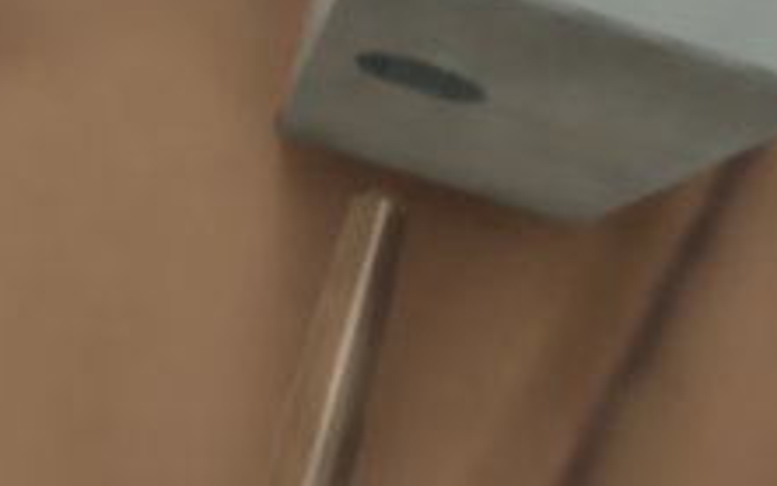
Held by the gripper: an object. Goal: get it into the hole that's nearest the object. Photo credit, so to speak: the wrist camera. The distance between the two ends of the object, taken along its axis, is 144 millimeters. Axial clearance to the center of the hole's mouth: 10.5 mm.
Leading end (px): (386, 192)
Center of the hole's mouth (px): (423, 78)
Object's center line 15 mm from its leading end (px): (345, 346)
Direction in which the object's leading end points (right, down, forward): [0.25, -0.96, 0.09]
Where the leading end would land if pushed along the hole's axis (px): (416, 87)
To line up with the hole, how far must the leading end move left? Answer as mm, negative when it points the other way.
-0.3
